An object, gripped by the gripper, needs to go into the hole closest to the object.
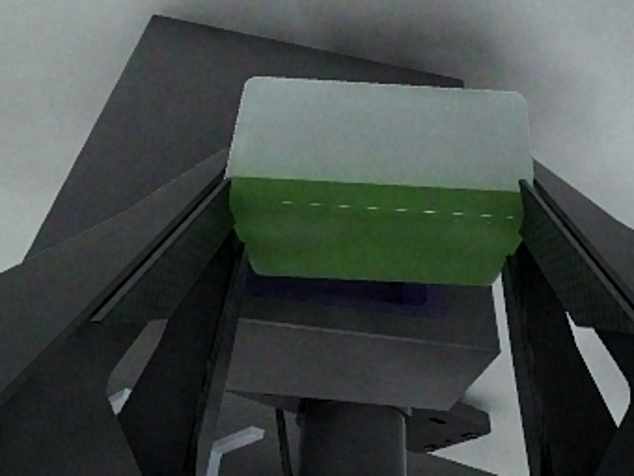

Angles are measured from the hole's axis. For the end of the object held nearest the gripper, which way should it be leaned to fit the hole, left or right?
right

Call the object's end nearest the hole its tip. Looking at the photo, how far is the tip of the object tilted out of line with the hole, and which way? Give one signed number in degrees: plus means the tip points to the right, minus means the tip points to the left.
8°

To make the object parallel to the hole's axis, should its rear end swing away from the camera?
Yes

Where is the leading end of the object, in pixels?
(377, 225)

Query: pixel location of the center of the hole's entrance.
(316, 238)

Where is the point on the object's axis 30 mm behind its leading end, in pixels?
(382, 161)

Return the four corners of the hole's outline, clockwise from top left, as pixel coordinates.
(211, 173), (423, 208), (428, 307), (181, 275)

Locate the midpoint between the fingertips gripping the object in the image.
(380, 185)

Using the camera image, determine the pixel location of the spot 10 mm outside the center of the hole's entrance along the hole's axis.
(323, 213)

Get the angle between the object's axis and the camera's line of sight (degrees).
23°

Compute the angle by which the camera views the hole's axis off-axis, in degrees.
35°

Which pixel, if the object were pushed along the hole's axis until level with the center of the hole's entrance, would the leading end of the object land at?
(368, 246)
